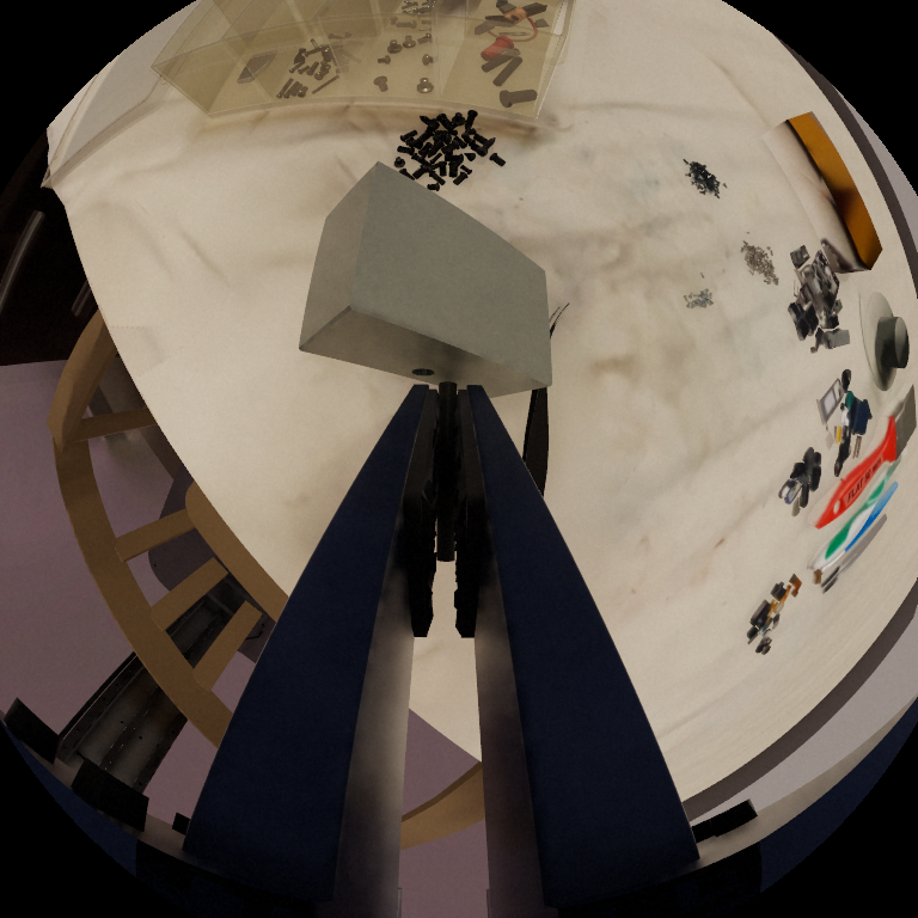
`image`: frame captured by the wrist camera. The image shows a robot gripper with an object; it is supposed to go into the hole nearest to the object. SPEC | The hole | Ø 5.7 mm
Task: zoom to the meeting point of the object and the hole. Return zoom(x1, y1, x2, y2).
zoom(340, 290, 540, 490)
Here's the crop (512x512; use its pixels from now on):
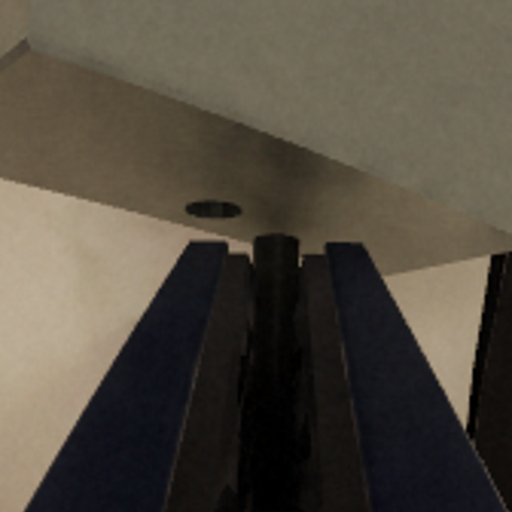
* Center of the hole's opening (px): (213, 210)
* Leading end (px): (276, 240)
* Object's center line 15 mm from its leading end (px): (274, 386)
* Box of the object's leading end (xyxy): [253, 233, 299, 246]
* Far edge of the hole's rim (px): (214, 219)
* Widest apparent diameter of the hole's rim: 58 px
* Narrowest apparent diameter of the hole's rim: 18 px
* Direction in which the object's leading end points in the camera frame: [0.01, -1.00, 0.08]
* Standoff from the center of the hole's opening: 2 mm
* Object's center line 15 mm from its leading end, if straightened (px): (272, 386)
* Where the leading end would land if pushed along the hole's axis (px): (277, 224)

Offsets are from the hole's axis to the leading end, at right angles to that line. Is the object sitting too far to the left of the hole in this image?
No

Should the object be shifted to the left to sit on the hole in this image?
Yes

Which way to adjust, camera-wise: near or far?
Near.

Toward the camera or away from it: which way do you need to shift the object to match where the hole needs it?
Toward

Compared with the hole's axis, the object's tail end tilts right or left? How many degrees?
0.7° right

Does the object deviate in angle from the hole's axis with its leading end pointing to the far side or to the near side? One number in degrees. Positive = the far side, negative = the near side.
-0.6
